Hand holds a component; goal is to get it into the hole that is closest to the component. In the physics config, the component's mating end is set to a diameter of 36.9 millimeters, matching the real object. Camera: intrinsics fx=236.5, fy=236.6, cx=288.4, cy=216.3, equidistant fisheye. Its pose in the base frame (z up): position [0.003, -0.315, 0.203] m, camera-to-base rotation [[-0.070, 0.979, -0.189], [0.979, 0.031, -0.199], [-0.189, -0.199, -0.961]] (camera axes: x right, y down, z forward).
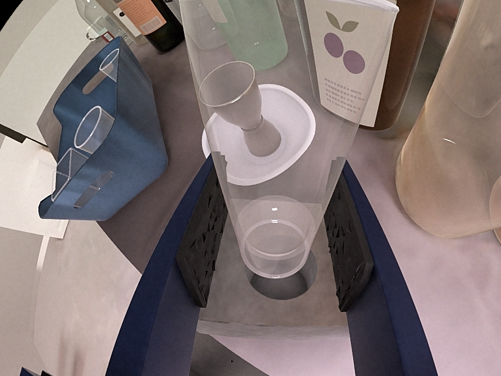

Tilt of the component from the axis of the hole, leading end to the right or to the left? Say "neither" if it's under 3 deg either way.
neither

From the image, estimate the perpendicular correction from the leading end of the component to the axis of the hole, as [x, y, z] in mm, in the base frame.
[2.4, 4.3, 0.2]

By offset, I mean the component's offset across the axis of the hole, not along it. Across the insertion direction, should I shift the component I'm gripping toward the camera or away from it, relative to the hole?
I should shift it toward the camera.

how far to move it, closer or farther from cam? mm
closer, 2.7 mm

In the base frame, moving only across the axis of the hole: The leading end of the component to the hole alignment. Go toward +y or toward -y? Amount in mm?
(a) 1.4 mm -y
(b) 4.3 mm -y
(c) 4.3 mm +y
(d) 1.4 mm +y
c

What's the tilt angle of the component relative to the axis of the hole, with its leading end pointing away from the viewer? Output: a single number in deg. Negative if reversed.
1

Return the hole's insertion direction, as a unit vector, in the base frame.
[0.47, -0.22, -0.86]

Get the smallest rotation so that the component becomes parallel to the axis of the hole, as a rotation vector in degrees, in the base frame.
[-1, -1, 0]
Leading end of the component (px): (274, 247)
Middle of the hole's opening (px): (281, 265)
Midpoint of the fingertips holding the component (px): (277, 182)
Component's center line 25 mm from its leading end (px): (276, 217)
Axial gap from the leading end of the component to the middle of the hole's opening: 13.1 mm
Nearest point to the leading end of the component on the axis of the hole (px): (282, 253)
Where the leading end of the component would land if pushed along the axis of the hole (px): (274, 260)
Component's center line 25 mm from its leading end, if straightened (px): (276, 216)
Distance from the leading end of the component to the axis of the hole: 5.0 mm
